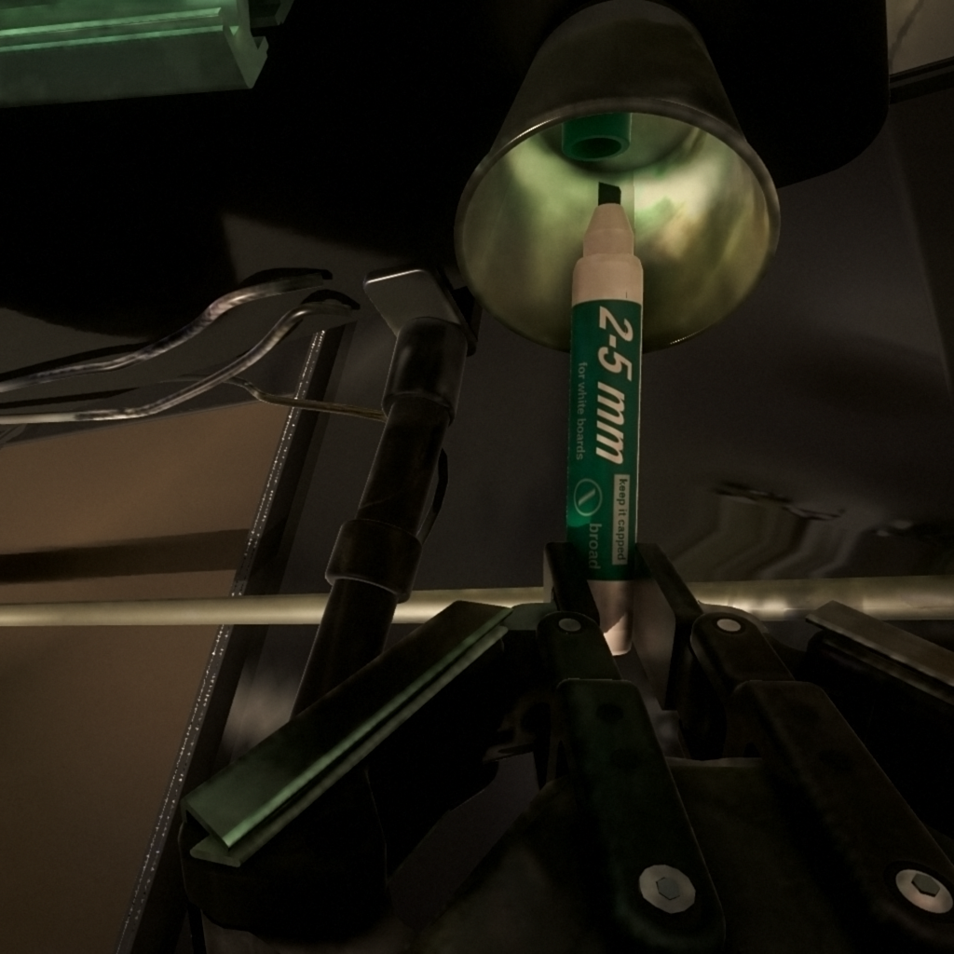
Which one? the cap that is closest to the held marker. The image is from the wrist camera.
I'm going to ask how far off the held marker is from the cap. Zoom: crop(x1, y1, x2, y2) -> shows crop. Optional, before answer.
crop(450, 80, 690, 320)
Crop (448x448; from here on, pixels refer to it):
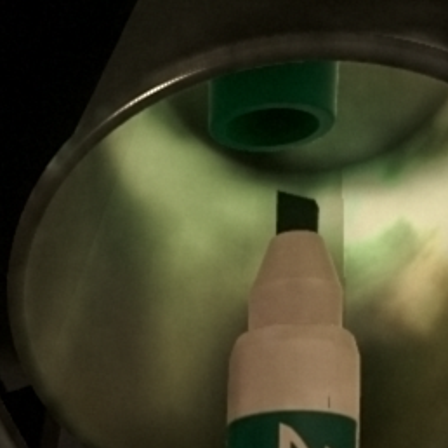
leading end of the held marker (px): (293, 191)
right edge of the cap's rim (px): (320, 124)
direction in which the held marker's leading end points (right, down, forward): [0.03, -1.00, 0.01]
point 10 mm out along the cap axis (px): (271, 206)
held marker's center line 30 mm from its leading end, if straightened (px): (291, 425)
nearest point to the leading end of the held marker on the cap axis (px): (271, 196)
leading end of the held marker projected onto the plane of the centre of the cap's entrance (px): (294, 122)
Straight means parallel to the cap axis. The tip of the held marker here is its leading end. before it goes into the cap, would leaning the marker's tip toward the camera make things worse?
no
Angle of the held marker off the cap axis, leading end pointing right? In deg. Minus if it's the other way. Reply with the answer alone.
1
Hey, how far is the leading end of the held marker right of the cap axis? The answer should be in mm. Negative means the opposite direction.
2.9
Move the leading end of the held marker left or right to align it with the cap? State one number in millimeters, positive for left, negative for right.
2.9
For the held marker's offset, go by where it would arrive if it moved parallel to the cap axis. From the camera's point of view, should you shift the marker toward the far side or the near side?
The far side
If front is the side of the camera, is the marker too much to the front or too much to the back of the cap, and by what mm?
Too much to the front, 1.1 mm.
